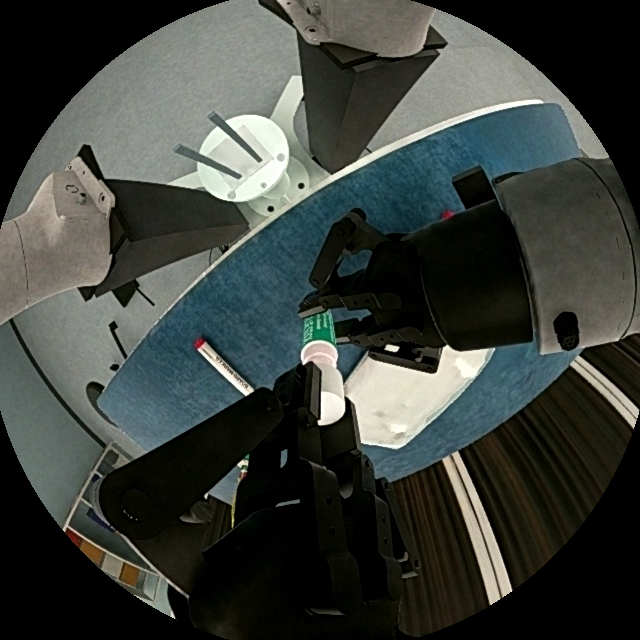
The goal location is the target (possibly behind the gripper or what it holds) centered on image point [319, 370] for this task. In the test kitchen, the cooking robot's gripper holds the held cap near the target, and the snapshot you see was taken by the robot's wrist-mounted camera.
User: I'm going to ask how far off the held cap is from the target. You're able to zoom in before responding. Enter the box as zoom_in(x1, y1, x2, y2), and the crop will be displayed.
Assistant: zoom_in(260, 320, 360, 420)
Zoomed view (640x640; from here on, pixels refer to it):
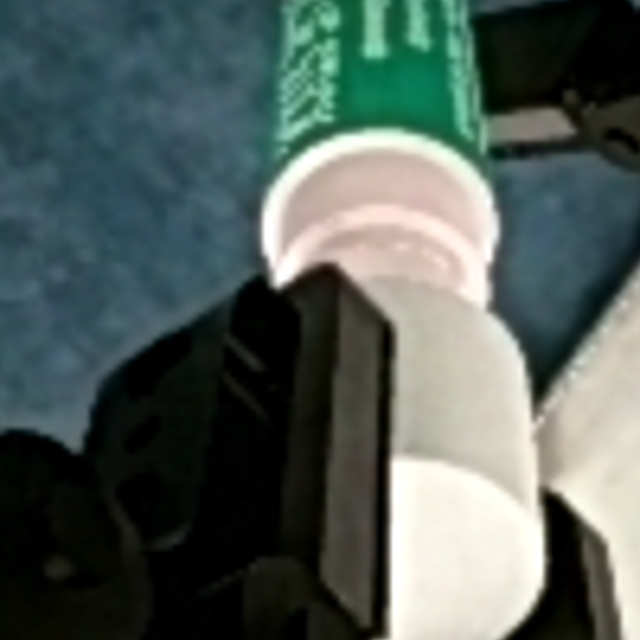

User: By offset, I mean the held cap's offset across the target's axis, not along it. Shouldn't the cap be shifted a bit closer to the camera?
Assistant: No

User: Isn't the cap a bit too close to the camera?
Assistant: Yes

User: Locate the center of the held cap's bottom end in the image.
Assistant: x=384, y=391

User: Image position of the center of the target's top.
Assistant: x=381, y=323

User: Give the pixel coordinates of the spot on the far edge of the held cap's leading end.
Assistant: x=386, y=494

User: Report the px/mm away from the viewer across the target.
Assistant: 7.9

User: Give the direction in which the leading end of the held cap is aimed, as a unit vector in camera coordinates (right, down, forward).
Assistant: [0.00, -0.40, 0.92]

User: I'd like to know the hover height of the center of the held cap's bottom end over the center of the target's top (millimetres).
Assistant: 13.2

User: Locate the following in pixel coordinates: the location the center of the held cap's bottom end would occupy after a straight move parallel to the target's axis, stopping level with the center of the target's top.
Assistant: x=382, y=307
